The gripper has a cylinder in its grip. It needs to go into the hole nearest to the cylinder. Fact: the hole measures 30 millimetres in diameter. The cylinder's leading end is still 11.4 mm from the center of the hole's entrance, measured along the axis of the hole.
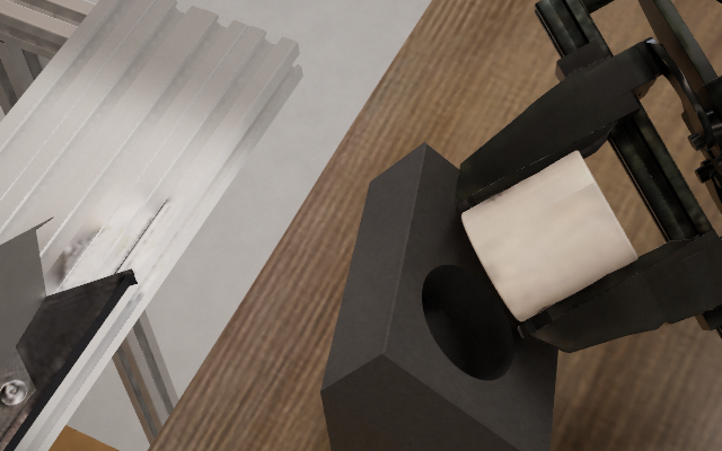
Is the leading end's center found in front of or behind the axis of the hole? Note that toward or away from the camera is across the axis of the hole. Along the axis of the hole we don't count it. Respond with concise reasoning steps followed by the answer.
Leading end at (490, 268), hole at (468, 321)
Gap along the axis ≈ 11.4 mm
Pushed straight in, it lands at (456, 289)
Its miss has a component of 6.8 px away from the viewer
Scale that way ≈ 2.47 px/mm
Offset = 6.8 / 2.47 = 2.8 mm
=> behind
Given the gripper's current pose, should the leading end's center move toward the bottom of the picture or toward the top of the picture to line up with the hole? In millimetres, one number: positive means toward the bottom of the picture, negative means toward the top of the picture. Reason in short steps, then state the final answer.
Leading end at (490, 268), hole at (468, 321)
Gap along the axis ≈ 11.4 mm
Pushed straight in, it lands at (456, 289)
Its miss has a component of 33.9 px toward the top of the picture
Scale that way ≈ 4.24 px/mm
Offset = 33.9 / 4.24 = 8.0 mm
=> 8.0
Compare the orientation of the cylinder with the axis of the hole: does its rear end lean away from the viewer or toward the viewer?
away
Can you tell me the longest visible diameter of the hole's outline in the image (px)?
127
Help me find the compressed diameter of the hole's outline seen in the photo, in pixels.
74
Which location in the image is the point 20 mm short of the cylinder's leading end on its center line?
(566, 226)
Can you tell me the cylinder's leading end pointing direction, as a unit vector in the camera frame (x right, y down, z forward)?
[-0.86, 0.48, 0.16]
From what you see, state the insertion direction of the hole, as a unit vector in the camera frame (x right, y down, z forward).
[-0.65, 0.46, 0.61]
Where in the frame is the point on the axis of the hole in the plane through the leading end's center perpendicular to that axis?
(503, 301)
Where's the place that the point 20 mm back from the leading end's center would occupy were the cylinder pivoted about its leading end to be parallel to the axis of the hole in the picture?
(553, 228)
